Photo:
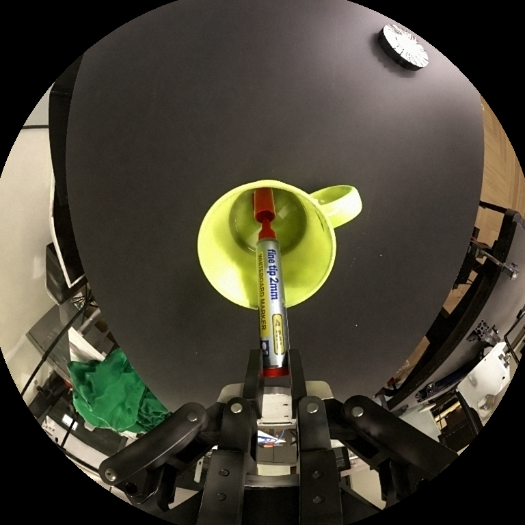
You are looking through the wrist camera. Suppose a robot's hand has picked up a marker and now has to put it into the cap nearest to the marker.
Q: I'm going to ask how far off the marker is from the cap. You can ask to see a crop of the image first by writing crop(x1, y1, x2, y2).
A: crop(220, 180, 320, 280)
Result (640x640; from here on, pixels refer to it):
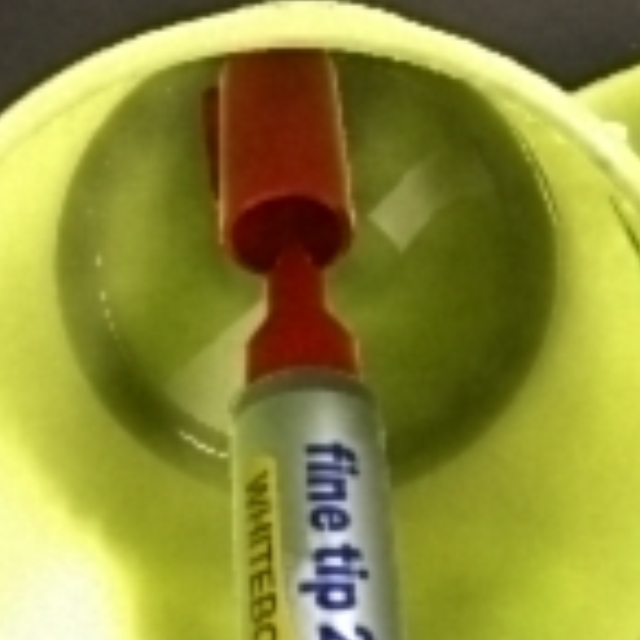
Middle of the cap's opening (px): [287, 236]
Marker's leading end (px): [292, 244]
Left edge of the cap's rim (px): [229, 239]
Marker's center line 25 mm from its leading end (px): [304, 398]
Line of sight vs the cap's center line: 48°
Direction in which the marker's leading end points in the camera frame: [-0.05, -0.87, 0.48]
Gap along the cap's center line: 1 mm
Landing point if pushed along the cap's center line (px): [291, 237]
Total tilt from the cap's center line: 1°
